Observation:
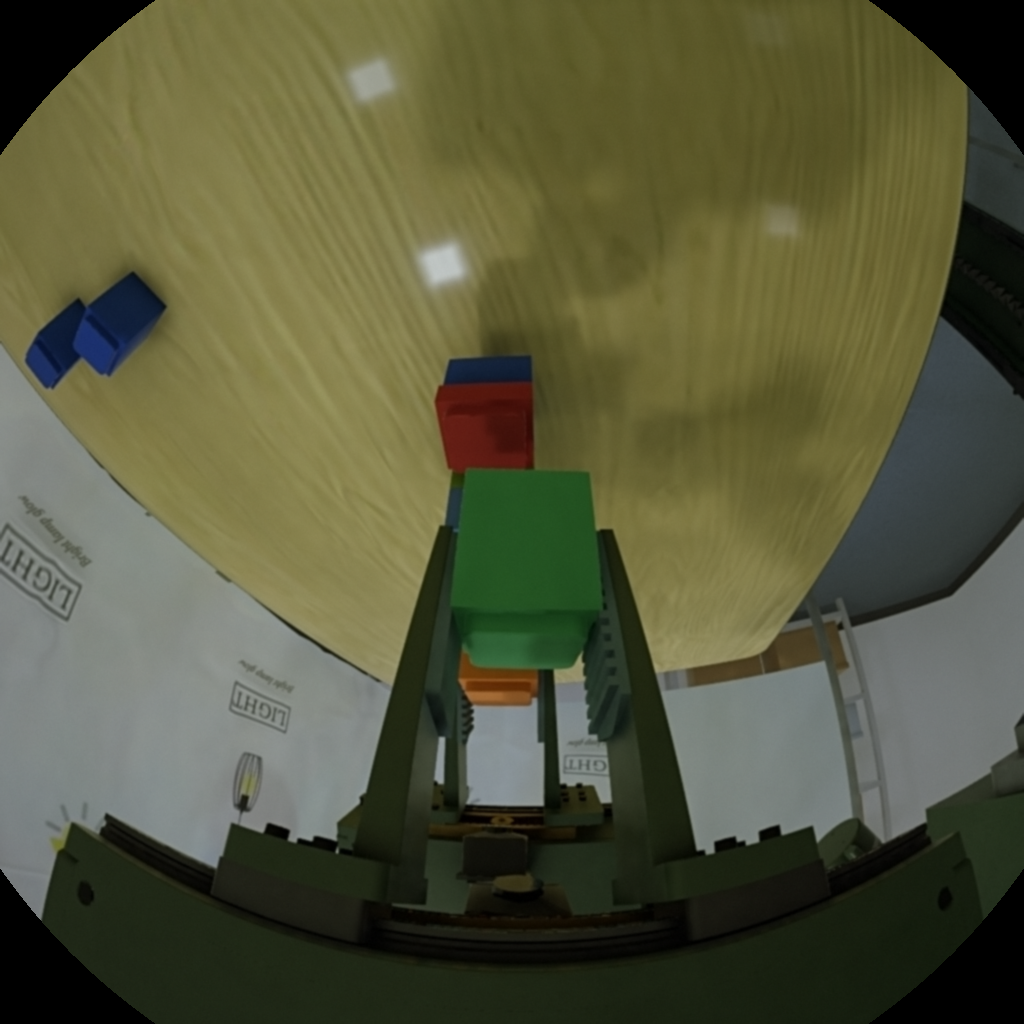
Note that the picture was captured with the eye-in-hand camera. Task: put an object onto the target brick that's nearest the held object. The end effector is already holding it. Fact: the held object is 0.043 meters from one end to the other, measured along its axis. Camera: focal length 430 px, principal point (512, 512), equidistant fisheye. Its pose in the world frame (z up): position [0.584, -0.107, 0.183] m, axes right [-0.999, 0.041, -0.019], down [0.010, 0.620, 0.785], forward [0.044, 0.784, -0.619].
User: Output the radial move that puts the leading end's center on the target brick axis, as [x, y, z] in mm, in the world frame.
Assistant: [13.5, 3.0, 0.0]

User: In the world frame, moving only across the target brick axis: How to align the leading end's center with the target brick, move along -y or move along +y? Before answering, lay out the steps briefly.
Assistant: Move right ≈ -13.2 mm, along [-1.00, 0.08, 0.00]
Move to the far side ≈ 4.1 mm, along [0.08, 1.00, 0.00]
y: -13.2 × 0.08 + 4.1 × 1.0 = 3.0 mm
Answer: +y

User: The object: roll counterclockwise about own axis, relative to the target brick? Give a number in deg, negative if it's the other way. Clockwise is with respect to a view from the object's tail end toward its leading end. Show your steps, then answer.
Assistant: Across its leading end, its midline runs from (470, 505) to (581, 508)
Matched to the target brick, that would run from (470, 506) to (581, 506)
So it's rolled about 3° clockwise
Answer: -3

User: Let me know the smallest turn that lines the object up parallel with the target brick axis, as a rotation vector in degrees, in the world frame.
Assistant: [2, -1, 0]

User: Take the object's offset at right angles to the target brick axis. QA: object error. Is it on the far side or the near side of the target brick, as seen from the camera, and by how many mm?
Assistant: Near side, 4.1 mm

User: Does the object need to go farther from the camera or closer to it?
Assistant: Farther from the camera, by 4.1 mm.

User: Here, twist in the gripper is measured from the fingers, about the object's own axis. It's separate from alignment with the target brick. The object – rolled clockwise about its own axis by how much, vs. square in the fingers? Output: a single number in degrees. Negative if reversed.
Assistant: 0

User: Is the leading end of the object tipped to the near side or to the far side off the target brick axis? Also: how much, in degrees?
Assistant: Near side, 2 degrees

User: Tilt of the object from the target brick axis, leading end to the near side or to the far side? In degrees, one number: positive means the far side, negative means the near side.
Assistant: -2

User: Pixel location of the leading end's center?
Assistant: (526, 506)

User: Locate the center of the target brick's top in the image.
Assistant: (486, 446)

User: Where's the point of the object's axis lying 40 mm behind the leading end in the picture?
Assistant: (524, 641)

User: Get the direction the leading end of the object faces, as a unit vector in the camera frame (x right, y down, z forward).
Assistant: [0.03, -0.80, 0.59]

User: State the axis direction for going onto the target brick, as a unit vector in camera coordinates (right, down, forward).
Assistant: [0.02, -0.78, 0.62]

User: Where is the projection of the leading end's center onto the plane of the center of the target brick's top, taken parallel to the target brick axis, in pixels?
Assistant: (525, 438)

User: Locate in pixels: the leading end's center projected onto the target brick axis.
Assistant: (480, 513)
